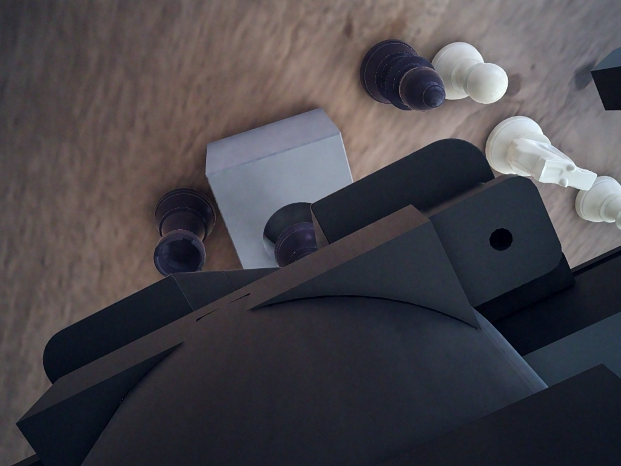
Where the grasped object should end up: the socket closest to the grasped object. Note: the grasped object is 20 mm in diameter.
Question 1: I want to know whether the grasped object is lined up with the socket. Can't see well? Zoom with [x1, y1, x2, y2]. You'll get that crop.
[240, 170, 390, 320]
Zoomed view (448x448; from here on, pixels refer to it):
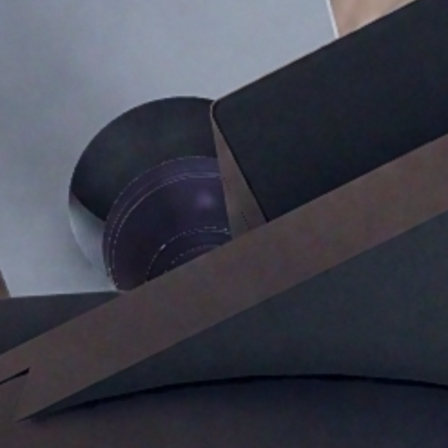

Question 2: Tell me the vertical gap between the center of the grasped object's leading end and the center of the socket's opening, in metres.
0.003 m

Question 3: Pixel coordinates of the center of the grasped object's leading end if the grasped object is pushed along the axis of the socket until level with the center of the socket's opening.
(190, 229)

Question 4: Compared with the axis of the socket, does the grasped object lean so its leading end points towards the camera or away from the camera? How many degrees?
Away, 3.7 degrees

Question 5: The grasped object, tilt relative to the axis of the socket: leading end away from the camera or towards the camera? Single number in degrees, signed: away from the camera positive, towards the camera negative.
3.7

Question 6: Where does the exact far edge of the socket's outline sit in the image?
(208, 290)

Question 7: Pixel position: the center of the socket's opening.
(178, 199)

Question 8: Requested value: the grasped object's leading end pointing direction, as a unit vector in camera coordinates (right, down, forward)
[-0.13, -0.37, 0.92]

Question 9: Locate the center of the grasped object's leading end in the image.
(194, 242)

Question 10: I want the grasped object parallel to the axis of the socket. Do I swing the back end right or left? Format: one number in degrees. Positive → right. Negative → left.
0.4

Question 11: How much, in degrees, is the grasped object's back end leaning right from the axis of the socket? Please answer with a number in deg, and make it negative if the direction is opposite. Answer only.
-0.4

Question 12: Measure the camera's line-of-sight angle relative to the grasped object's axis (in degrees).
24.8 degrees

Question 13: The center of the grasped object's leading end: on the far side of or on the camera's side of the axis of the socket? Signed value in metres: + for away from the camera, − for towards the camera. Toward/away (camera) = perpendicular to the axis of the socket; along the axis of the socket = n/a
0.004
